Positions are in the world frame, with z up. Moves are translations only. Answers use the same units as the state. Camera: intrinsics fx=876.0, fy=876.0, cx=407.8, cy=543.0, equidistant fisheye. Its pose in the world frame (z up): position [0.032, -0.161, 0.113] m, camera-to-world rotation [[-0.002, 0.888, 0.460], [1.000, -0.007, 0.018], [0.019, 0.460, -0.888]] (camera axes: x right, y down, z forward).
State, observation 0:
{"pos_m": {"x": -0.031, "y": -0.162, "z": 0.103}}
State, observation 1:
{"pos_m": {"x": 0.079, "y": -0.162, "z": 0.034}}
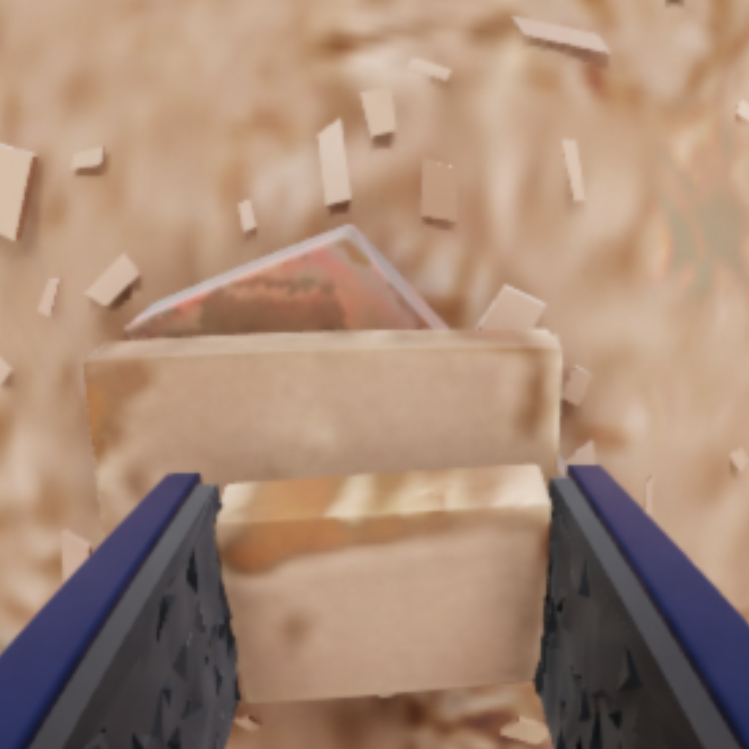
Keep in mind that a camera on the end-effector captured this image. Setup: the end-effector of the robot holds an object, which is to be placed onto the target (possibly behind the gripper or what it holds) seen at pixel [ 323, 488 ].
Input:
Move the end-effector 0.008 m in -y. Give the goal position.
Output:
{"x": 0.079, "y": -0.170, "z": 0.034}
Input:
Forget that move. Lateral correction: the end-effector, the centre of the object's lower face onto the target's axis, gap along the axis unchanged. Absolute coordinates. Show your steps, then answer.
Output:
Now at {"x": 0.079, "y": -0.162, "z": 0.034}
Move by {"x": -0.006, "y": -0.007, "z": 0.000}
x: 0.079 - 0.006 = 0.073
y: -0.162 - 0.007 = -0.169
z: 0.034 + 0.000 = 0.034
Final answer: {"x": 0.073, "y": -0.169, "z": 0.034}
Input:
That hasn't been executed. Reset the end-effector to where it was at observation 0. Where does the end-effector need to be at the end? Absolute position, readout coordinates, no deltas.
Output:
{"x": -0.031, "y": -0.162, "z": 0.103}
